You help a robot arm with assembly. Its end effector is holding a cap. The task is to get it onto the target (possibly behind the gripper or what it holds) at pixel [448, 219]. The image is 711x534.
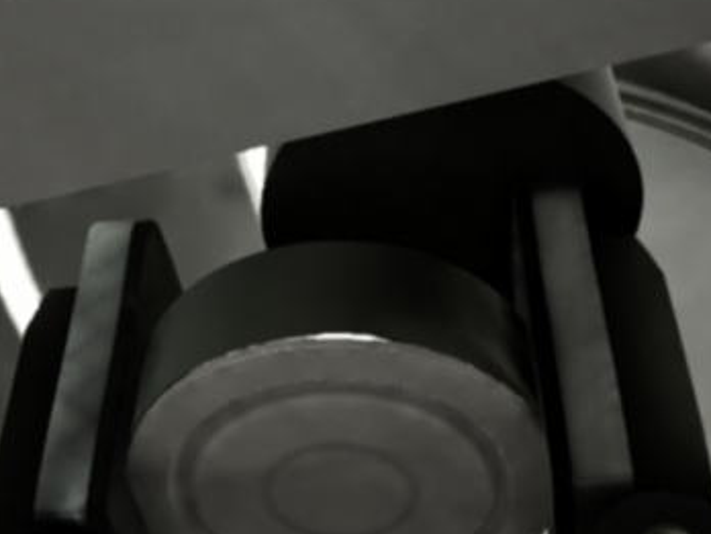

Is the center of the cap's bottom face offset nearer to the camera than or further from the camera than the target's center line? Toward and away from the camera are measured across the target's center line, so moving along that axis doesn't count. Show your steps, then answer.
Leading end at (341, 390), target at (448, 219)
Gap along the axis ≈ 15.9 mm
Pushed straight on, it lands at (341, 278)
Its miss has a component of 55.0 px further from the camera
Scale that way ≈ 6.66 px/mm
Offset = 55.0 / 6.66 = 8.3 mm
Answer: Further

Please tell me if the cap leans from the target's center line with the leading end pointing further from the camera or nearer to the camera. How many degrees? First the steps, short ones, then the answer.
Leading end at (341, 390)
10 mm back along its center line: (340, 470)
If it were straight, that would be at (340, 472)
The difference has a component of 2.4 px nearer to the camera
At about 6.32 px/mm, that's 2.4 / 6.32 = 0.4 mm
Its back end leans asin(0.4 / 10) = 2° that way, so its leading end points further from the camera
Answer: Further, 2 deg

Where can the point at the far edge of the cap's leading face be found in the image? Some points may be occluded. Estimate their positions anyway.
(352, 510)

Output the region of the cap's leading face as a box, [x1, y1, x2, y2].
[143, 242, 543, 510]

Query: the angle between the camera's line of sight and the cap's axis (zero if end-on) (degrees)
48 deg

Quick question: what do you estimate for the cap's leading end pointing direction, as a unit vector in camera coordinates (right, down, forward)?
[0.05, -0.64, 0.77]

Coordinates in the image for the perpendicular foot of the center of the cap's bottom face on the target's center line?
(459, 331)

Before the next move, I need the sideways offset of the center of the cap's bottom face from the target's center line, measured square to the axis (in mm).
14.4 mm
